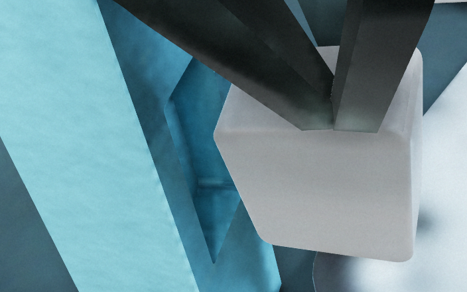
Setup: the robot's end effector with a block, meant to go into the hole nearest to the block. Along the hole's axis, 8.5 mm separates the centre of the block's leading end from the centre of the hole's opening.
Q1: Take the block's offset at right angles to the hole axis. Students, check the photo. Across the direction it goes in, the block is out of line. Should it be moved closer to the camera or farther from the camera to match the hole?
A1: Closer
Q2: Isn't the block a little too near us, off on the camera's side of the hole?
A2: No
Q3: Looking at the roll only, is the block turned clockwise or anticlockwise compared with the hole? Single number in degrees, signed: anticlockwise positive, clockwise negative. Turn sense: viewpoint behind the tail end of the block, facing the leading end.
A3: 10
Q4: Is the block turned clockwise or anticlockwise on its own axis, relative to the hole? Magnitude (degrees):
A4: 10° anticlockwise
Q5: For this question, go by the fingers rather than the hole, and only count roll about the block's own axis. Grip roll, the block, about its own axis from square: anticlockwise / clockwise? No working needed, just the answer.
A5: Anticlockwise
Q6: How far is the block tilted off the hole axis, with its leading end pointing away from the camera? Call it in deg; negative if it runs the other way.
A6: 2
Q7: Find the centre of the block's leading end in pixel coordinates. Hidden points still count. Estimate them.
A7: (250,151)
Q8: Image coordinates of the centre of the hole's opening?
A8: (209,154)
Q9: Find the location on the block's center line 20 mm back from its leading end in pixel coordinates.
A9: (340,155)
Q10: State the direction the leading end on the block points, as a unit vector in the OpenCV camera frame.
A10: [-0.93, -0.02, 0.37]
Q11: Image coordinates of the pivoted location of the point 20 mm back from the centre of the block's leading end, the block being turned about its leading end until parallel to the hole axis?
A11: (341,156)
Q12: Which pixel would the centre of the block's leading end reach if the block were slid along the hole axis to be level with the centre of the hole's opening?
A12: (213,149)
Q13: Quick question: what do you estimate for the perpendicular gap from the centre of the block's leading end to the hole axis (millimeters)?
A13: 2.6
